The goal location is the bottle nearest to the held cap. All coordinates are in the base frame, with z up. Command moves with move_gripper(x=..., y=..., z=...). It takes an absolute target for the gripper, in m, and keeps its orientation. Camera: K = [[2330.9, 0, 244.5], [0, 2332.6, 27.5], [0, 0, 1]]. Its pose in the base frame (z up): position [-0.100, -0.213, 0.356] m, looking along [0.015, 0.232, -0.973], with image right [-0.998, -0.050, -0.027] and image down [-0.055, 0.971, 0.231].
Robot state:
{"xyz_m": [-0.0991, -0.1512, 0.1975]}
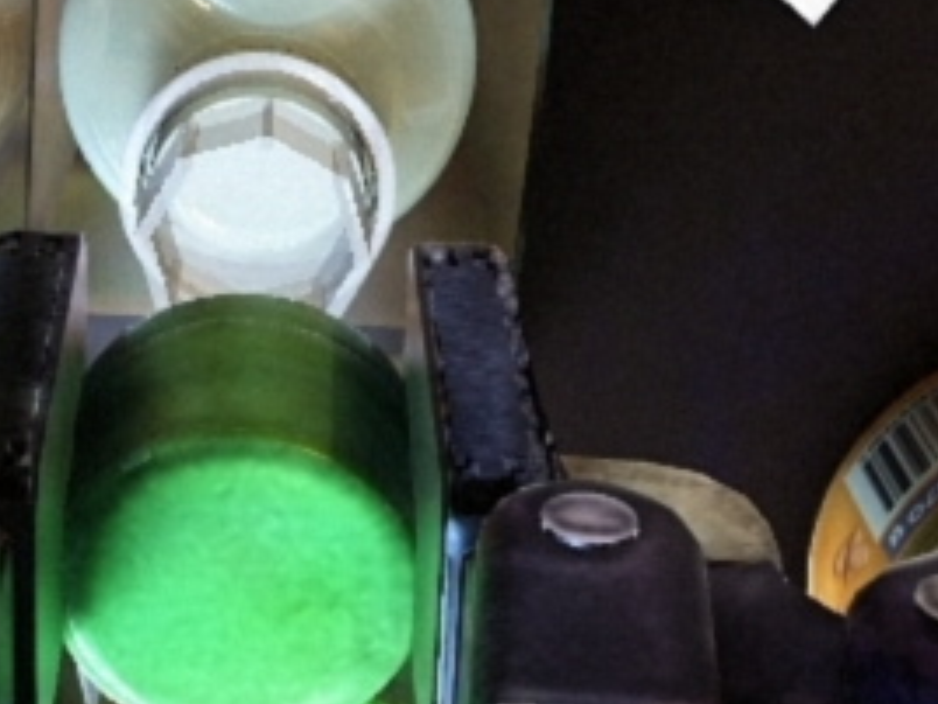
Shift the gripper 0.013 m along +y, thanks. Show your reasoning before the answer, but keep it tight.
Now at [-0.0991, -0.1512, 0.1975]
Move by [0.0000, 0.0130, 0.0000]
x: -0.0991 + 0.0000 = -0.0991
y: -0.1512 + 0.0130 = -0.1382
z: 0.1975 + 0.0000 = 0.1975
Final answer: move_gripper(x=-0.0991, y=-0.1382, z=0.1975)
